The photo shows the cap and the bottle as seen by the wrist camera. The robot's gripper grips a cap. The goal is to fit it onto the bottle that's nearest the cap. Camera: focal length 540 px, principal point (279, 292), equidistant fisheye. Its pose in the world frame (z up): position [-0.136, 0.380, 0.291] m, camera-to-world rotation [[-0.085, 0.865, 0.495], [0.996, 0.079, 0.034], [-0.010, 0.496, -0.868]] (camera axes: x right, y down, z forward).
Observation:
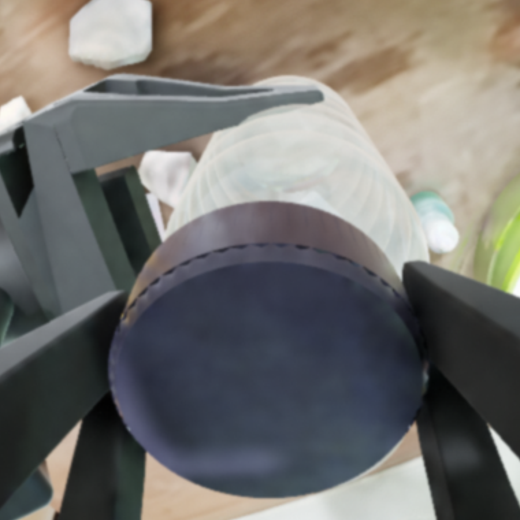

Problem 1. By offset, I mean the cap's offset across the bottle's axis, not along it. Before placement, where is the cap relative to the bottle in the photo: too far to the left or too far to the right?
It's too far to the left.
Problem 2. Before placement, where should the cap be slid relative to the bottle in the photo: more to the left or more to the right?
It should be slid more to the right.
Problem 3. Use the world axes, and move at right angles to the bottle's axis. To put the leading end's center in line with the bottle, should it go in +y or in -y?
+y
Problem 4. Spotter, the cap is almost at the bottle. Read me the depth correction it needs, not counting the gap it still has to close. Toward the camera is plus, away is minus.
-19.2 mm
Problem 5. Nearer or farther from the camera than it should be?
nearer
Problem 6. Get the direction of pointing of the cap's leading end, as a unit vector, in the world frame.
[0.01, -0.03, -1.00]
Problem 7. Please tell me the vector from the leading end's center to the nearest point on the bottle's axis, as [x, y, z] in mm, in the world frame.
[18.7, 6.5, 0.0]
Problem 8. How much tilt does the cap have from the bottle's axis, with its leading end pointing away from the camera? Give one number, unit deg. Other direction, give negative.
0
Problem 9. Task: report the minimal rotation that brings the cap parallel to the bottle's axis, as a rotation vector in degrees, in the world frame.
[2, 0, 0]
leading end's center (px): (268, 334)
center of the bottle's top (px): (300, 421)
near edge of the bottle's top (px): (302, 327)
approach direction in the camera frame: [0.01, -0.50, 0.87]
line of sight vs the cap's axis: 34°
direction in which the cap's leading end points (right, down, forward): [-0.02, -0.49, 0.87]
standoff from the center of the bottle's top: 3.0 mm
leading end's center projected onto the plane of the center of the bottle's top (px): (269, 322)
